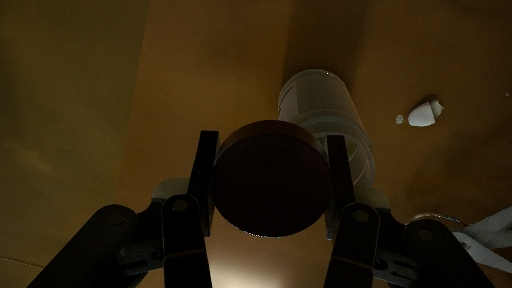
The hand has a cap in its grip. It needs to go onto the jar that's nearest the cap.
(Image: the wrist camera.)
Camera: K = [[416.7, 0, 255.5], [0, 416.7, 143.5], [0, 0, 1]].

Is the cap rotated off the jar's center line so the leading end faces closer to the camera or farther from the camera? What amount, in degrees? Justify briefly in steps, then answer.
If it were straight, the cap would be seen about 30° from end-on
It's seen about 30° from end-on
Its rear end leans 30 - 30 = 0°
Final answer: 0°
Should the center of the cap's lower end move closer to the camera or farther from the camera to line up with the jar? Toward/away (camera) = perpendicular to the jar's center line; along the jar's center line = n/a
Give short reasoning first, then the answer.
Leading end at (271, 172), jar at (327, 174)
Gap along the axis ≈ 10.8 mm
Pushed straight on, it lands at (272, 159)
Its miss has a component of 18.9 px closer to the camera
Scale that way ≈ 2.15 px/mm
Offset = 18.9 / 2.15 = 8.8 mm
Final answer: farther
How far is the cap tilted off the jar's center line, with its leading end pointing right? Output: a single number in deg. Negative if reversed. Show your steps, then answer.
Leading end at (271, 172)
10 mm back along its center line: (271, 186)
If it were straight, that would be at (270, 186)
The difference has a component of 0.4 px right
At about 2.77 px/mm, that's 0.4 / 2.77 = 0.1 mm
Its rear end leans asin(0.1 / 10) = 1° that way, so its leading end points left
Final answer: -1
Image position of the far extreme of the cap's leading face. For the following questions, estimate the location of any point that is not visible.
(276, 219)
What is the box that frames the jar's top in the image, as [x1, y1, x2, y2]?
[280, 131, 374, 213]
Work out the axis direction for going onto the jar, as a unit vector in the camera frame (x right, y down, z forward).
[0.06, -0.43, 0.90]
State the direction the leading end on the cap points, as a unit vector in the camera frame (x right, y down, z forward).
[0.04, -0.45, 0.89]
